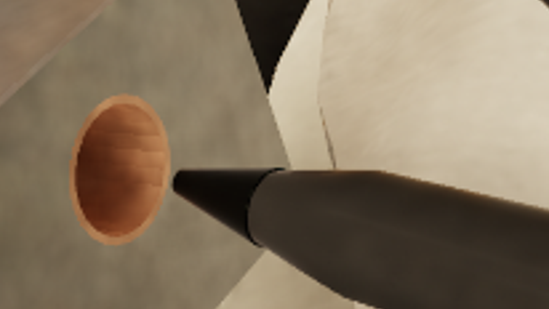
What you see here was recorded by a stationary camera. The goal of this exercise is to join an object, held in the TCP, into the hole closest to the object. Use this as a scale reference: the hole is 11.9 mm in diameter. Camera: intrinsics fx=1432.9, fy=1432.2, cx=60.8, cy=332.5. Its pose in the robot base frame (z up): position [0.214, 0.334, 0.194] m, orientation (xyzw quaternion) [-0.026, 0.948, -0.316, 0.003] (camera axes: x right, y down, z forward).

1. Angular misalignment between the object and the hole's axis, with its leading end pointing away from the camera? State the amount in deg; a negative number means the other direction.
1

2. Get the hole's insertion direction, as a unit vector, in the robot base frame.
[0.74, -0.50, -0.45]

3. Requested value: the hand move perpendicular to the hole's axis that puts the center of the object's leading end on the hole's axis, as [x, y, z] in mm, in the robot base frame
[-1.3, -1.1, -0.8]

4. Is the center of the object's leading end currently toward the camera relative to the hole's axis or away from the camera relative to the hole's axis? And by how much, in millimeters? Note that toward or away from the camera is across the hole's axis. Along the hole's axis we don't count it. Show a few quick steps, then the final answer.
Leading end at (180, 181), hole at (121, 170)
Gap along the axis ≈ 8.4 mm
Pushed straight in, it lands at (107, 172)
Its miss has a component of 13.7 px toward the camera
Scale that way ≈ 7.5 px/mm
Offset = 13.7 / 7.5 = 1.8 mm
Answer: toward, 1.8 mm

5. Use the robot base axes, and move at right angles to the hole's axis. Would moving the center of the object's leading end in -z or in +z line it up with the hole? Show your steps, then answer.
Move down in the image ≈ -0.4 mm, along [0.07, 0.72, -0.69]
Move away from the camera ≈ 1.8 mm, along [-0.67, -0.47, -0.57]
z: -0.4 × -0.69 + 1.8 × -0.57 = -0.8 mm
Answer: -z

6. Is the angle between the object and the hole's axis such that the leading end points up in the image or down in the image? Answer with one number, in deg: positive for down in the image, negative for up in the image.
-7
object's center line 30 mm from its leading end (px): (493, 271)
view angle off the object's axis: 50°
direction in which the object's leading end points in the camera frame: [-0.68, -0.28, 0.67]
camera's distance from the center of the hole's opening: 12.9 cm
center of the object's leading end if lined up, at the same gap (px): (194, 179)
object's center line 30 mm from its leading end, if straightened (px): (508, 221)
